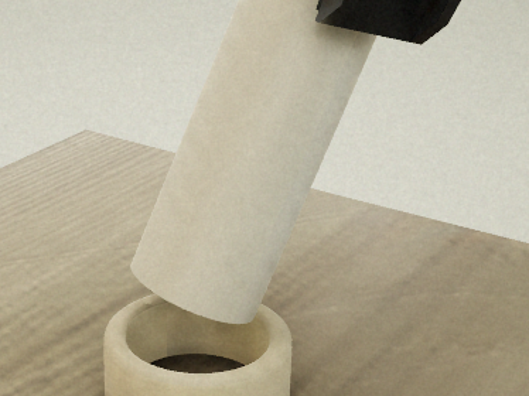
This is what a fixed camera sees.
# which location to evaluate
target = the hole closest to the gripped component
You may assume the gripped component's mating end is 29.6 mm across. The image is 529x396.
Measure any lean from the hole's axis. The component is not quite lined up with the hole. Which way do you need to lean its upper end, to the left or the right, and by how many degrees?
To the left, 22°
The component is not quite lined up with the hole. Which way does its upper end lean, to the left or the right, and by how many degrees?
To the right, 22°
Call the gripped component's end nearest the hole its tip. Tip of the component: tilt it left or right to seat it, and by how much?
Right by 22°
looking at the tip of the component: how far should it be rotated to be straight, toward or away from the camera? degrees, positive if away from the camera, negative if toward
+10°
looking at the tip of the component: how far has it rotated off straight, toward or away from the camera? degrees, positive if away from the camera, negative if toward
-10°
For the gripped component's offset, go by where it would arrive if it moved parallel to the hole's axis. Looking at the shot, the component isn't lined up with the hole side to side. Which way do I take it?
Right
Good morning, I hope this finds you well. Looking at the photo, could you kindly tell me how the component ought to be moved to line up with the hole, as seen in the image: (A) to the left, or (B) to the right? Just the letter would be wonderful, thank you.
B
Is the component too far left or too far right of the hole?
left
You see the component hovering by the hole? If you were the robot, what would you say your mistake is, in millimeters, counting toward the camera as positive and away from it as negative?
-3.0 mm
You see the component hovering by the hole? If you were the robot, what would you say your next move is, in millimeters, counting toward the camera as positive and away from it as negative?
+3.0 mm
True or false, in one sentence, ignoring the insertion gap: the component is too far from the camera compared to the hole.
True, it is too far from the camera.
